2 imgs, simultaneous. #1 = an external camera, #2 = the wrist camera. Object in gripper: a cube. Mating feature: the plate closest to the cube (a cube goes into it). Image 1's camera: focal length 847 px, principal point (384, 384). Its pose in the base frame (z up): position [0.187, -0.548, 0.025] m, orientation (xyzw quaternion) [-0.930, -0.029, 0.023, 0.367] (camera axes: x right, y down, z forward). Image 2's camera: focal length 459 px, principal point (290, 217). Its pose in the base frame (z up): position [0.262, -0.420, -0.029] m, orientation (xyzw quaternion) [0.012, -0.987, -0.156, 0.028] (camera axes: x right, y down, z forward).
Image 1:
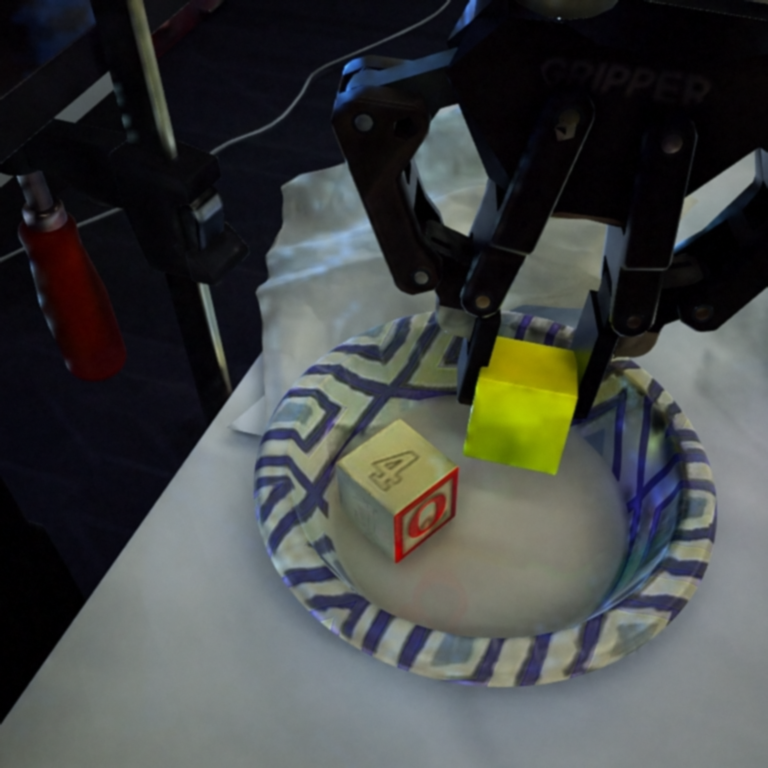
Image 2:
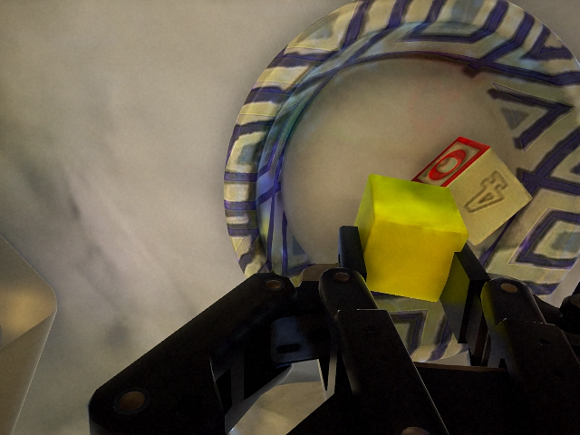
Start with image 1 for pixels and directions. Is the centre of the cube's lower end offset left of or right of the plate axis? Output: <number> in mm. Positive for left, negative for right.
-9.2

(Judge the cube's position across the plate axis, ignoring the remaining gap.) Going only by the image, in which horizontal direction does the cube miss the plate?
Rightward

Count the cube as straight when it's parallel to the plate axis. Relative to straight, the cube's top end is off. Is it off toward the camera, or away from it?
away

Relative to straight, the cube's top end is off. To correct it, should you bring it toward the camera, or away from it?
toward

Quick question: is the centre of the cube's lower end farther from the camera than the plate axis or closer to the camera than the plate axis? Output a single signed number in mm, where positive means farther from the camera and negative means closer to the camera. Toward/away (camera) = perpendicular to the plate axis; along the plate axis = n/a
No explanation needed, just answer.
+4.7

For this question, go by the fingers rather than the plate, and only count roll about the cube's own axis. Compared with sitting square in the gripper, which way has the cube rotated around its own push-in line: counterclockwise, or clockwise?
It has rotated clockwise, by 8.5 degrees.

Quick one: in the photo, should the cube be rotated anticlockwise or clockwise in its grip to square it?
It should be rotated anticlockwise in its grip.

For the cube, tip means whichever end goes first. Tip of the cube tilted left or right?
Left

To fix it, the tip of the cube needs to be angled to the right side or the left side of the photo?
It needs to be angled to the right side.

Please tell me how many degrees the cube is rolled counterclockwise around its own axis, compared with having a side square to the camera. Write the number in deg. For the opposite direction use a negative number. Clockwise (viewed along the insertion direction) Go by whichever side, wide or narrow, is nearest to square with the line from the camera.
+3.9
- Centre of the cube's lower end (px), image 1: (511, 440)
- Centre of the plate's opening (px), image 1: (481, 458)
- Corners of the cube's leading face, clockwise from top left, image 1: (471, 408), (557, 425), (556, 476), (462, 456)
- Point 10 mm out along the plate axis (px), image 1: (483, 439)
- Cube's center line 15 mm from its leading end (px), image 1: (520, 402)
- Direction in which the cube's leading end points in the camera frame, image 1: [-0.12, 0.85, 0.52]
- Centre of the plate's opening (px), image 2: (418, 200)
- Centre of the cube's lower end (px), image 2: (397, 213)
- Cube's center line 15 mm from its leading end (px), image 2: (402, 237)
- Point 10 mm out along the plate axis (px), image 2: (427, 208)
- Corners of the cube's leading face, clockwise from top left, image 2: (369, 172), (450, 187), (423, 250), (349, 237)
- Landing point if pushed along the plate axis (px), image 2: (393, 209)
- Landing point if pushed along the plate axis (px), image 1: (510, 451)

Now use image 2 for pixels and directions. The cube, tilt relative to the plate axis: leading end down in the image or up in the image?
Up

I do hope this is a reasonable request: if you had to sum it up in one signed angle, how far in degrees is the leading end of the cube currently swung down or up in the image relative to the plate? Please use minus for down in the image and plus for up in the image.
+15.7°
